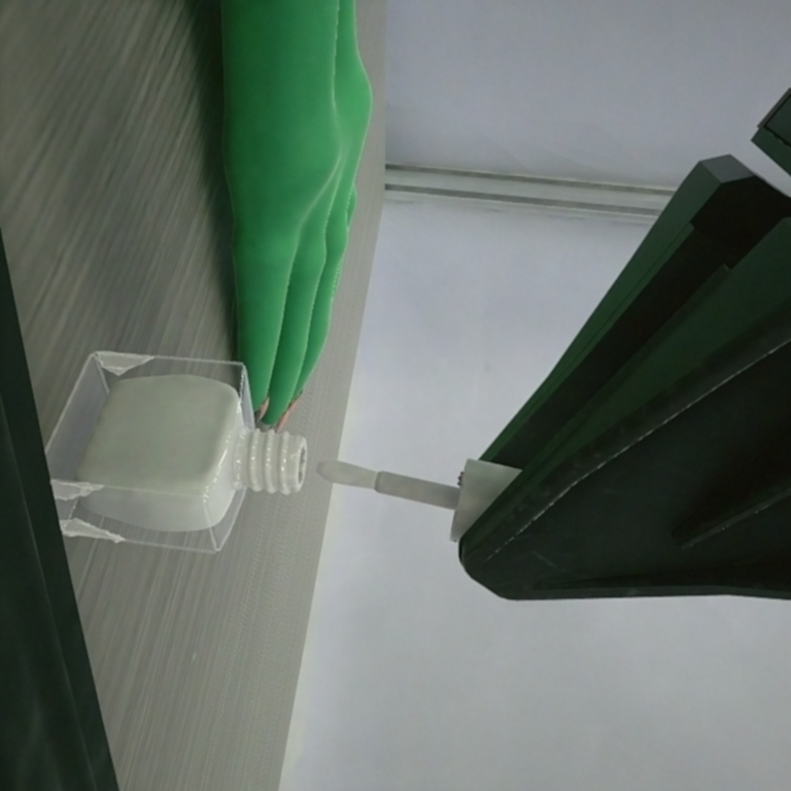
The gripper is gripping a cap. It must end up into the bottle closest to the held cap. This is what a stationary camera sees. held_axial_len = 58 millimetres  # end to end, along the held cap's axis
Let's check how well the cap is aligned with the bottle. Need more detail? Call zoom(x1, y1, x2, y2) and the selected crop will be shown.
zoom(280, 350, 500, 570)
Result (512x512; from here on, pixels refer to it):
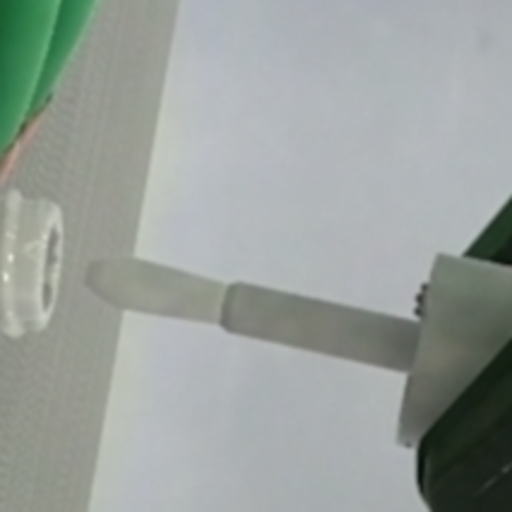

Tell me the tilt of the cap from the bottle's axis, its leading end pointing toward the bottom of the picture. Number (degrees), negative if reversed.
-7
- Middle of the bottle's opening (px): (51, 267)
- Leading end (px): (87, 273)
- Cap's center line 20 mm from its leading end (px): (329, 328)
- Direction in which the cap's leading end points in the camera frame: [-0.97, -0.21, 0.07]
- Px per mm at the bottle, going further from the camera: 1.8
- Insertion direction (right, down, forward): [-0.99, -0.10, 0.05]
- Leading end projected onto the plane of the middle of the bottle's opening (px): (52, 270)
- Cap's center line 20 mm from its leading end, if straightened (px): (333, 300)
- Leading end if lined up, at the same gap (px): (87, 270)
